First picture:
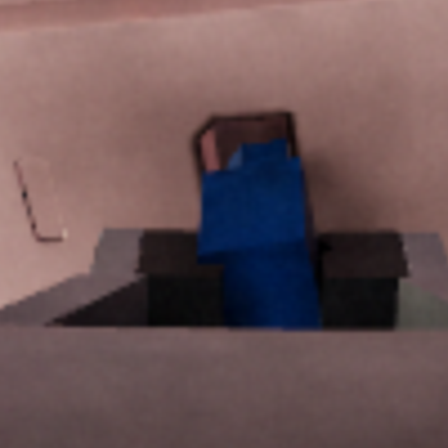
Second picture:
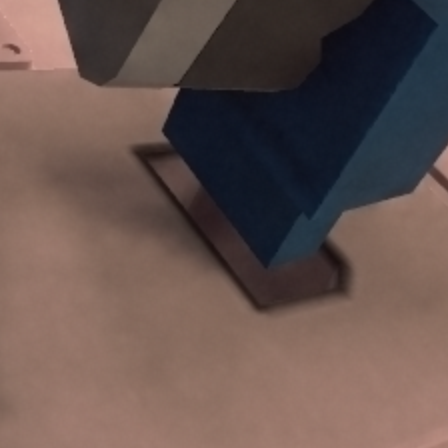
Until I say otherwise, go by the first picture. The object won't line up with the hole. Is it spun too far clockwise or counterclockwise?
It's spun 3° too far counterclockwise.
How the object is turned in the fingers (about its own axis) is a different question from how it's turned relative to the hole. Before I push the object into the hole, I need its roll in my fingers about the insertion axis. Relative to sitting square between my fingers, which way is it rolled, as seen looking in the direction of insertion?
Counterclockwise
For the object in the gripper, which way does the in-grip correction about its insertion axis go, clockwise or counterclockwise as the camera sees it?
clockwise
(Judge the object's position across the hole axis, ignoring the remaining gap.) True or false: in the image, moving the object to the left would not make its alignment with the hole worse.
True
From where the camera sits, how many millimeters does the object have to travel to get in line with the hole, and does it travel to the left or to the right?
2 mm, to the left
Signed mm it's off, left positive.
-2 mm
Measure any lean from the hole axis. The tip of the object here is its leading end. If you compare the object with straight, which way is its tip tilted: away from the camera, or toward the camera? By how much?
Away from the camera, 6 degrees
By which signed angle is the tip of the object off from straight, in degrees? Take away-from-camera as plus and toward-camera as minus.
+6°
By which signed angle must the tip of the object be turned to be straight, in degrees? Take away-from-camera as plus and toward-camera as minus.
-6°
